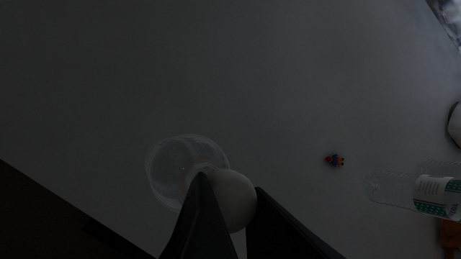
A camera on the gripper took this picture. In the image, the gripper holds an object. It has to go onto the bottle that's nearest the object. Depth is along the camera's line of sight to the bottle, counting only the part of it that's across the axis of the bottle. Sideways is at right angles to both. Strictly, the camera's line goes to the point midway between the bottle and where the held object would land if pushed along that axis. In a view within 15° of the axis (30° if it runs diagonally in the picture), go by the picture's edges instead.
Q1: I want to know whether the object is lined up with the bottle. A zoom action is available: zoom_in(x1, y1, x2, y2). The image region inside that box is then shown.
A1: zoom_in(160, 139, 280, 259)
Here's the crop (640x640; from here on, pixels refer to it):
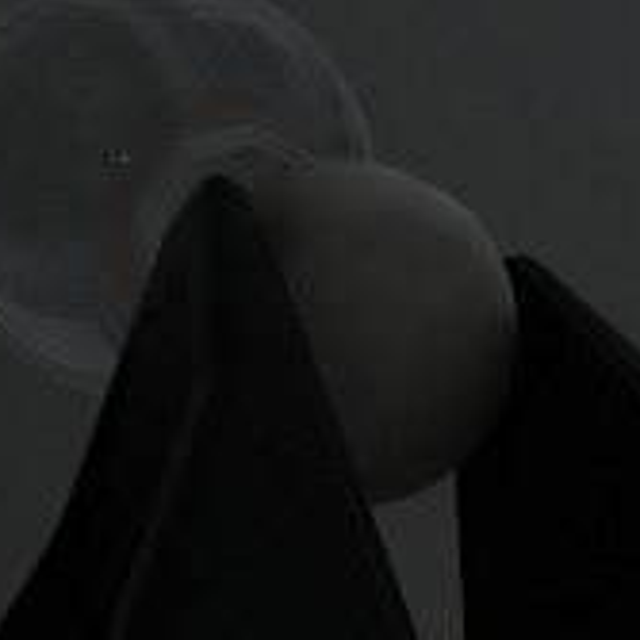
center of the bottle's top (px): (251, 228)
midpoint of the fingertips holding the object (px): (345, 237)
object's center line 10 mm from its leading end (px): (368, 339)
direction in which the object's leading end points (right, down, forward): [-0.34, 0.05, 0.94]
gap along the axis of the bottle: 33.1 mm
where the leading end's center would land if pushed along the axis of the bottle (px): (236, 253)
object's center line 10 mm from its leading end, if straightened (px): (371, 337)
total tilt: 2°
